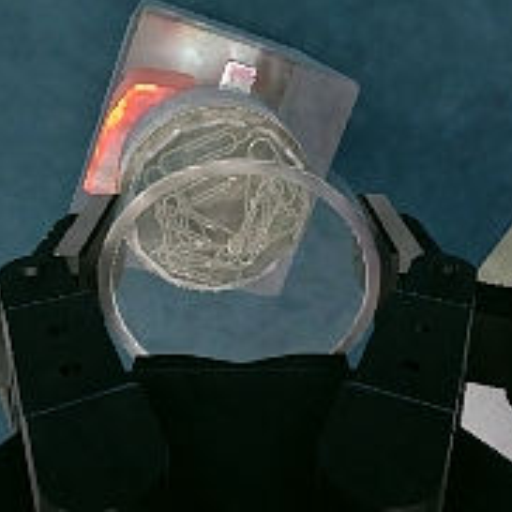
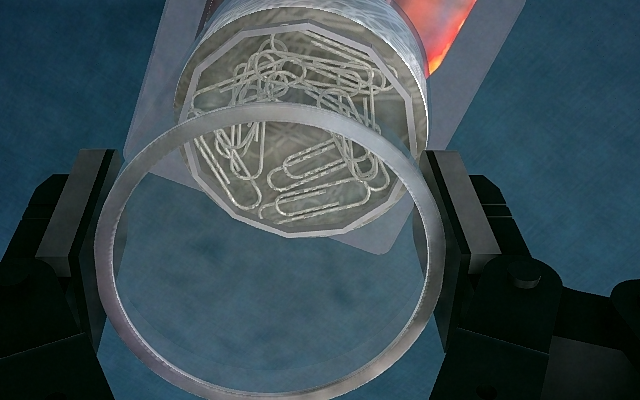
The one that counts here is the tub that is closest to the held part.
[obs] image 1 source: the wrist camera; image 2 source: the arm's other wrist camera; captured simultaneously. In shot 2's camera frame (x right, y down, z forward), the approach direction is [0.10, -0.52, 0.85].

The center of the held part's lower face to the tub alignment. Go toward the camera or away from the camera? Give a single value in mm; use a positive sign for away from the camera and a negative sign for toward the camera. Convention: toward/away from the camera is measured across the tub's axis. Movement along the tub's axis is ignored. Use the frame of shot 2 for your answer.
-3
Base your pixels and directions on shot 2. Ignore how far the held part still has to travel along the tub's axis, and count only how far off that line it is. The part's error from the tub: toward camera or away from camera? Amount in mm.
Away from camera, 3 mm.
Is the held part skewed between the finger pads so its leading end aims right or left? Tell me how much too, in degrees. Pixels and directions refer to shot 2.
0°
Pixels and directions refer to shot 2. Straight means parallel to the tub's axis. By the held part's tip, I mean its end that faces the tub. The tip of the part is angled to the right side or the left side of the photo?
It is angled to the left side.
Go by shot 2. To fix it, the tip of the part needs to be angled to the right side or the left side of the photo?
It needs to be angled to the right side.
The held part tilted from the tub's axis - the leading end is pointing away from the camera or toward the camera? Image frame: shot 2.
away
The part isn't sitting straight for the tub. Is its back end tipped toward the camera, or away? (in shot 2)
Toward
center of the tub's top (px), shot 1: (220,207)
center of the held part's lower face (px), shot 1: (240,256)
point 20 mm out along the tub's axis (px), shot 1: (229,237)
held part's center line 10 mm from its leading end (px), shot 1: (240,283)
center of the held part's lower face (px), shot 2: (272,239)
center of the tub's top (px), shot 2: (296,139)
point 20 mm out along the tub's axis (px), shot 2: (284,184)
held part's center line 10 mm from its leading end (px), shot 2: (272,266)
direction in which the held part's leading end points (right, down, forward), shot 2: [-0.06, -0.43, 0.90]
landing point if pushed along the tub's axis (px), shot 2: (295,150)
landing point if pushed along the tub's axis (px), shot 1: (221,198)
